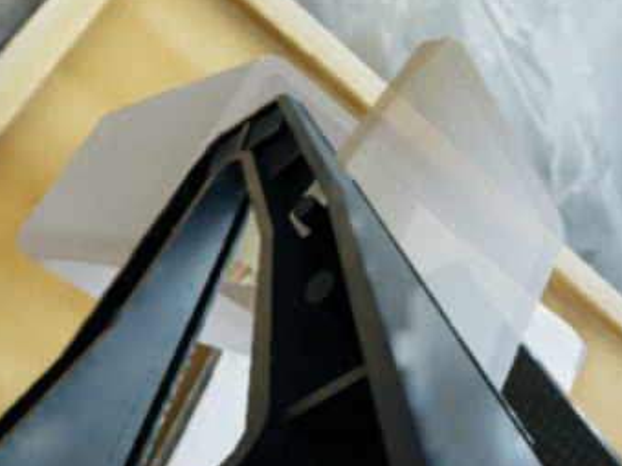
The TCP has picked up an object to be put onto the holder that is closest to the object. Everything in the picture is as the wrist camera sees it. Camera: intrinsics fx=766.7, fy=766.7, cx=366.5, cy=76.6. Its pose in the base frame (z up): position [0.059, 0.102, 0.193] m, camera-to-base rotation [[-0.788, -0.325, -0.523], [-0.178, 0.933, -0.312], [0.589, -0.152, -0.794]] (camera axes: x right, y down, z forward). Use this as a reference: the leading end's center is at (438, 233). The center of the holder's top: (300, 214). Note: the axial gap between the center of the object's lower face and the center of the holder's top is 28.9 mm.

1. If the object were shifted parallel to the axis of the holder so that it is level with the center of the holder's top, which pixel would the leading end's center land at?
(318, 231)
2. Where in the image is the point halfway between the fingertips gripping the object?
(352, 213)
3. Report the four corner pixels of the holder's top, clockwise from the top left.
(267, 41), (430, 181), (333, 391), (126, 259)
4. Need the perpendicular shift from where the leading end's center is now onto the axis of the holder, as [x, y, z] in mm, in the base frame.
[4.0, -1.8, 0.0]
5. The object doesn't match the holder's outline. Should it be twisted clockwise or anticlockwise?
anticlockwise
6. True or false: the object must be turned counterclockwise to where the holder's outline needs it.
True
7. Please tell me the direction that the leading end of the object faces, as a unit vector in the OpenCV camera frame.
[-0.73, 0.13, 0.67]
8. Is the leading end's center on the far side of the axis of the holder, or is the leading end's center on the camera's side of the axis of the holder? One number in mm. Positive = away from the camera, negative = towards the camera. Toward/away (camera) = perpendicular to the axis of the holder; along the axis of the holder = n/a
3.5
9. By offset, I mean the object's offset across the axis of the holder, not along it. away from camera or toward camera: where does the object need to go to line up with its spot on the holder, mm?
toward camera, 3.5 mm
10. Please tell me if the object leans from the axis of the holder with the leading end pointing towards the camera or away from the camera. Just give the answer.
towards
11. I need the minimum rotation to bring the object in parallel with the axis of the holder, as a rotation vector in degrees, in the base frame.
[-3, 10, 0]
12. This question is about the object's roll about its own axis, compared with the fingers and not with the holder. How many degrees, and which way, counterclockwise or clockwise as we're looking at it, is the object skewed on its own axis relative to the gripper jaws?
12.0 degrees clockwise
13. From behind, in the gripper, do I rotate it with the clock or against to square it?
against
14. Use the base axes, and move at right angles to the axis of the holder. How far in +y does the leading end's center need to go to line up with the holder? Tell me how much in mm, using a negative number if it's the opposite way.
-1.8
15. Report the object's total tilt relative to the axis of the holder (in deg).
10.5
